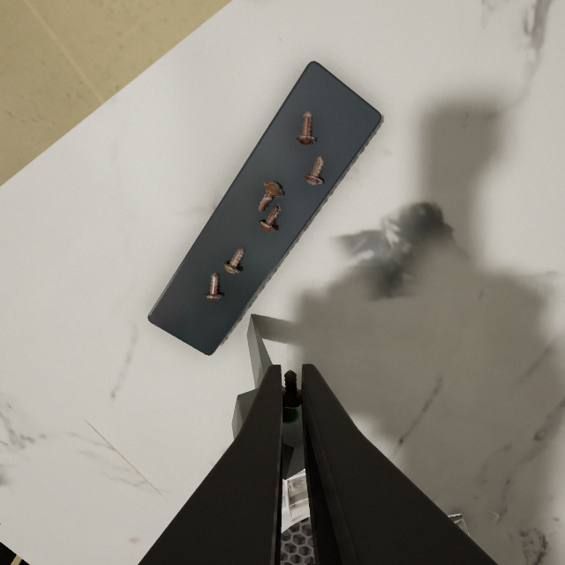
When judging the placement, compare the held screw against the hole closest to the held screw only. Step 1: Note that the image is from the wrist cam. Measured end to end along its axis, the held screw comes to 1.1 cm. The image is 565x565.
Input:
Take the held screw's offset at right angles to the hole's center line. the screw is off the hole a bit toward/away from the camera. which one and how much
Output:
toward, 9.2 mm
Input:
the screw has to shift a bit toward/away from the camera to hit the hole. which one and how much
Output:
away, 9.2 mm
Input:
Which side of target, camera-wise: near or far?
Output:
Near.
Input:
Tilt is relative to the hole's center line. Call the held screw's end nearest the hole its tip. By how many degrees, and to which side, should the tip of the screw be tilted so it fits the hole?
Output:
13° to the left
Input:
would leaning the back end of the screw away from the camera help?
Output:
yes
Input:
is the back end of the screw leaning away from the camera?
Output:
no
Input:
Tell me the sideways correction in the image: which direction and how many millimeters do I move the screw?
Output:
Left, 1.9 mm
